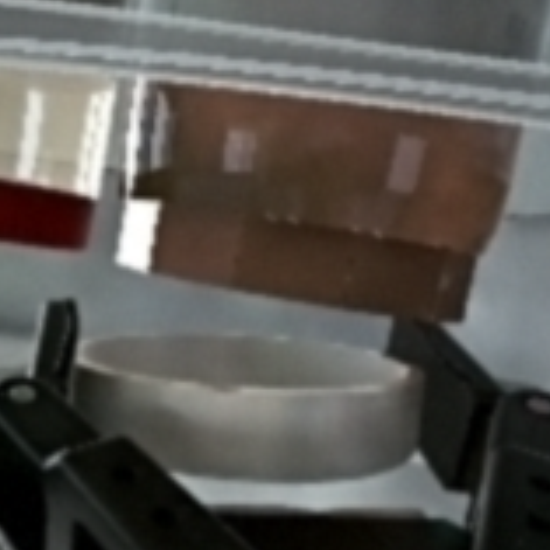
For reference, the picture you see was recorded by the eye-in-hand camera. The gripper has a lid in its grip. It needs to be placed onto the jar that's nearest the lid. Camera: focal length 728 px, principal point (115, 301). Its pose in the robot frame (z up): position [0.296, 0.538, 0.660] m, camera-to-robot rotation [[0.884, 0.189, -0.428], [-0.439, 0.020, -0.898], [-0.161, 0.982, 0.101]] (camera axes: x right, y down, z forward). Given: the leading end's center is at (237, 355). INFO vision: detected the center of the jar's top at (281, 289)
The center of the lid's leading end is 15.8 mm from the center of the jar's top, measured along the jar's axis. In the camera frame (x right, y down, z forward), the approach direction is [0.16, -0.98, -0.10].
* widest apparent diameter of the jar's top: 348 px
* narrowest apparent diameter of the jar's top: 17 px
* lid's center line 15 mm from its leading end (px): (233, 424)
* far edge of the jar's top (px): (279, 282)
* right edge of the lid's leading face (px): (421, 367)
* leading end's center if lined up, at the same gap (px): (267, 365)
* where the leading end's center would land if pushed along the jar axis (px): (250, 282)
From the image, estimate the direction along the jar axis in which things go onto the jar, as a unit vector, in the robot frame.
[0.00, 0.00, -1.00]
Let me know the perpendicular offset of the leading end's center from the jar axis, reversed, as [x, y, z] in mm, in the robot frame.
[7.7, 4.5, 0.0]
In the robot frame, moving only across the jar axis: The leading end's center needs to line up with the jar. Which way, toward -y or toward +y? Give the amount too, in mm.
Can't tell exactly from this view: somewhere between 6.0 mm -y and 7.0 mm +y. A closer look or another angle would help.
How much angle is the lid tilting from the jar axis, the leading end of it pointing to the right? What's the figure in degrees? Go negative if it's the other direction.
-7
